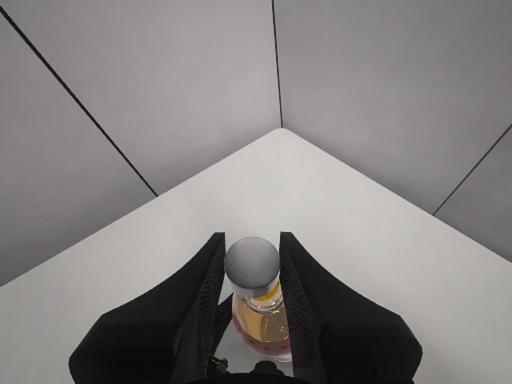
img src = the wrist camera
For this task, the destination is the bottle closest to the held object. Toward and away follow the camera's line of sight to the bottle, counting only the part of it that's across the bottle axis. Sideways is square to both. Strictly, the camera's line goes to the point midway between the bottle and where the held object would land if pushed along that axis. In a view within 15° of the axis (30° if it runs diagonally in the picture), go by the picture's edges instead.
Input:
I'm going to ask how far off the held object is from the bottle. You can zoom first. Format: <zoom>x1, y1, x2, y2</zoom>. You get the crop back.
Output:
<zoom>200, 220, 300, 320</zoom>
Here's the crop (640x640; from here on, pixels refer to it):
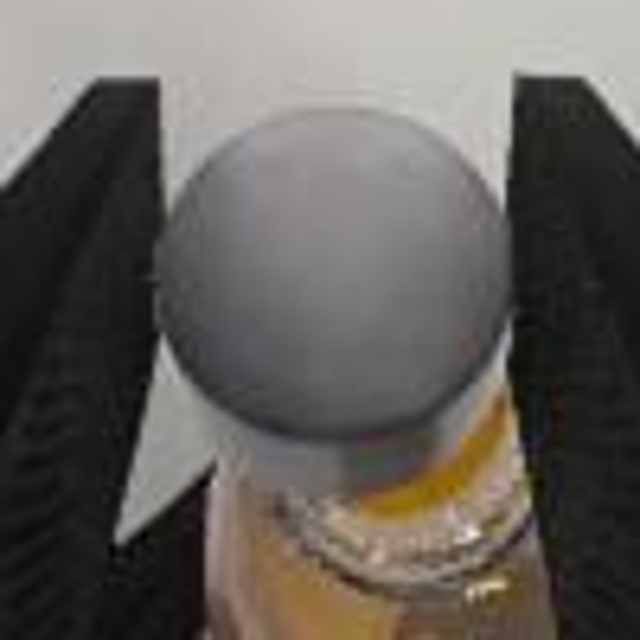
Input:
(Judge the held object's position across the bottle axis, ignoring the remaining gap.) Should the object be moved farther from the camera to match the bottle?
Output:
No
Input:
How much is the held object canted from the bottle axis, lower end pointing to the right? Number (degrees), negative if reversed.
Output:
-10
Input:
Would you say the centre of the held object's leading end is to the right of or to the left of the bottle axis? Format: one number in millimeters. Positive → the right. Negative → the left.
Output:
-2.2
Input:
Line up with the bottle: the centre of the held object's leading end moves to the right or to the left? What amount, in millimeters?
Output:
2.2 mm right
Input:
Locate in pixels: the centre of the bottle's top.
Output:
[390, 378]
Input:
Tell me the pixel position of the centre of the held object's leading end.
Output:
[338, 324]
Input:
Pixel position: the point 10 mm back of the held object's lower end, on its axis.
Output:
[335, 268]
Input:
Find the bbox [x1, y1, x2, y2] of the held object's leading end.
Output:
[168, 175, 508, 502]
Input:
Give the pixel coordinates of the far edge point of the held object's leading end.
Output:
[274, 188]
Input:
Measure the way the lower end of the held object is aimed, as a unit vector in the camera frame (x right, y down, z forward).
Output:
[0.01, 0.73, 0.69]
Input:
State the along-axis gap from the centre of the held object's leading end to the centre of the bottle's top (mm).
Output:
5.7
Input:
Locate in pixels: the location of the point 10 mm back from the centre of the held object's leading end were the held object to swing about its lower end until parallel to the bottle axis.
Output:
[317, 282]
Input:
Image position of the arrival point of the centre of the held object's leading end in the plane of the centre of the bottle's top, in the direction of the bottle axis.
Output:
[348, 346]
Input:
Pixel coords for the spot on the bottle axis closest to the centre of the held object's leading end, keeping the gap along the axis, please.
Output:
[381, 357]
